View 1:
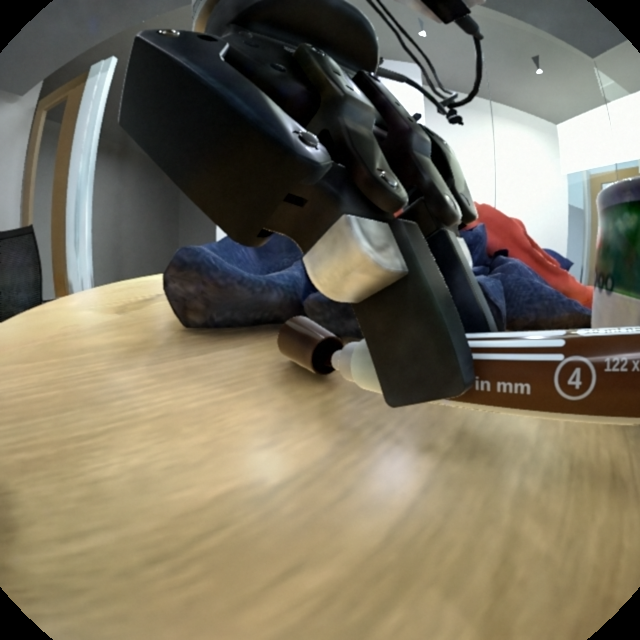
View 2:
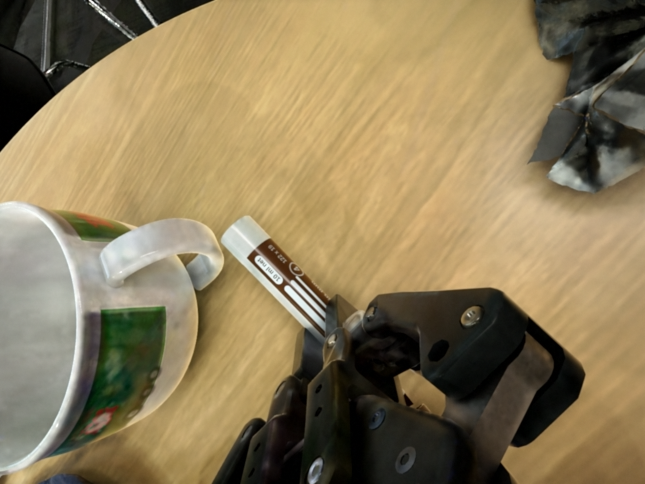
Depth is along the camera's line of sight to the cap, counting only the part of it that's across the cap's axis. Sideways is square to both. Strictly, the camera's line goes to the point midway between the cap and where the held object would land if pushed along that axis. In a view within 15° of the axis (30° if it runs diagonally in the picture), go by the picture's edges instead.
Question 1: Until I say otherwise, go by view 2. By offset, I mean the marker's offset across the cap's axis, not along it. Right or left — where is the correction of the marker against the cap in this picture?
Left

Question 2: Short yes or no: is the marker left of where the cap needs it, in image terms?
No

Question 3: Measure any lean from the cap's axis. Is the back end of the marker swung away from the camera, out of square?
No

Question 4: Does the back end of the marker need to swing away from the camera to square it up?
Yes

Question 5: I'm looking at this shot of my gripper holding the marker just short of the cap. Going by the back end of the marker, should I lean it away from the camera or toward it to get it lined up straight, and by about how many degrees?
Away from the camera, 13°

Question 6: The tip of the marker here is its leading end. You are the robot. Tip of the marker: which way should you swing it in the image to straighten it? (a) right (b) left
b

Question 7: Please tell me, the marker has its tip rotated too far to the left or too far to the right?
Too far to the right.
